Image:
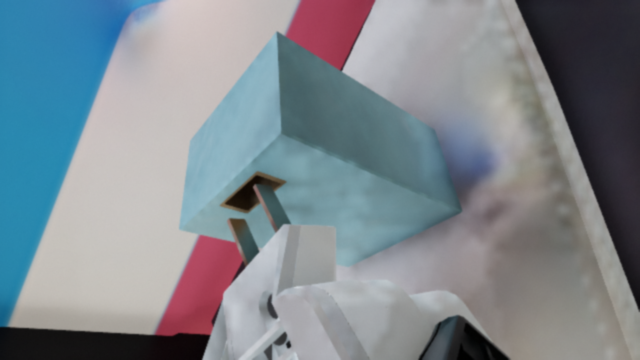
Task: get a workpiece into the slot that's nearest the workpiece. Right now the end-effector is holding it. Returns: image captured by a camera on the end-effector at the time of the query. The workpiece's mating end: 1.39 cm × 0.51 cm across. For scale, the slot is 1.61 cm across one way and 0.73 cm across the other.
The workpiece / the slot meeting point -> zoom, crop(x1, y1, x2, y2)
crop(30, 20, 370, 360)
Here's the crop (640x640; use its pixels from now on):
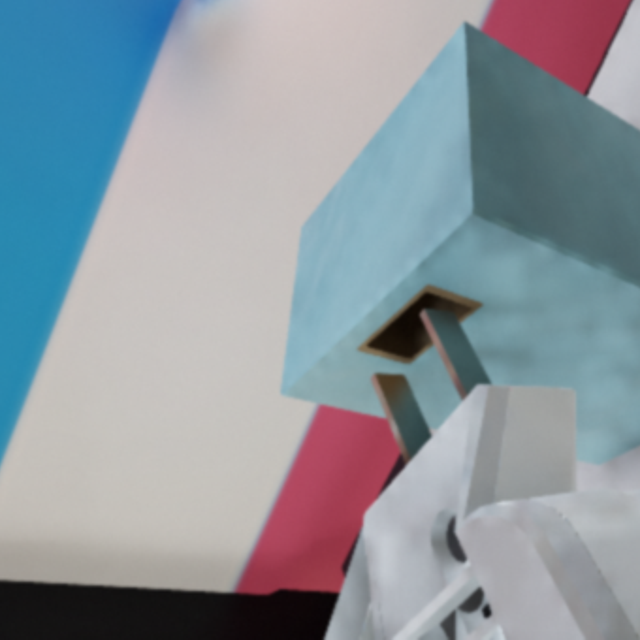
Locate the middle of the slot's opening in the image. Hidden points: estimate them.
(417, 327)
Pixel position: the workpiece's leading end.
(411, 345)
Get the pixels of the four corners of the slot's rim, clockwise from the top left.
(365, 346), (425, 291), (473, 307), (410, 359)
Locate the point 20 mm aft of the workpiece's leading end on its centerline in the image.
(472, 475)
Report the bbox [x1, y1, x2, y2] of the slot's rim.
[365, 291, 473, 359]
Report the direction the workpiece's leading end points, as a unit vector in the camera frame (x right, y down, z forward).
[-0.45, -0.72, 0.52]
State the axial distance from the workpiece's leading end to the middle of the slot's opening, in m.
0.0041 m
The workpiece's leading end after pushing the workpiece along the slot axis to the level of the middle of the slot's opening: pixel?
(411, 318)
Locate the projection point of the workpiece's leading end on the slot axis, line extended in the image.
(417, 353)
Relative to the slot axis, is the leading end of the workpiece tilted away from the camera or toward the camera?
away
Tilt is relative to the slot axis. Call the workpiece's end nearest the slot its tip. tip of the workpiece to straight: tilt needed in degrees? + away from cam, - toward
-6°
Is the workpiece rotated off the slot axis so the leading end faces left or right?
left
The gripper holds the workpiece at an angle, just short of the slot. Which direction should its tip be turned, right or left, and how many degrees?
Right, 21 degrees
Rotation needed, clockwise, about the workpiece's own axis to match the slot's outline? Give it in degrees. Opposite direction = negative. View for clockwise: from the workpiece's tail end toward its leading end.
-3
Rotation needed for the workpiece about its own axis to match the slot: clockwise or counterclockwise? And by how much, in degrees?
counterclockwise, 3°
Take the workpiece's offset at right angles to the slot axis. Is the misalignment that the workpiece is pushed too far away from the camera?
No
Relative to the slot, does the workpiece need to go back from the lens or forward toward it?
Back from the lens, 2.3 mm.
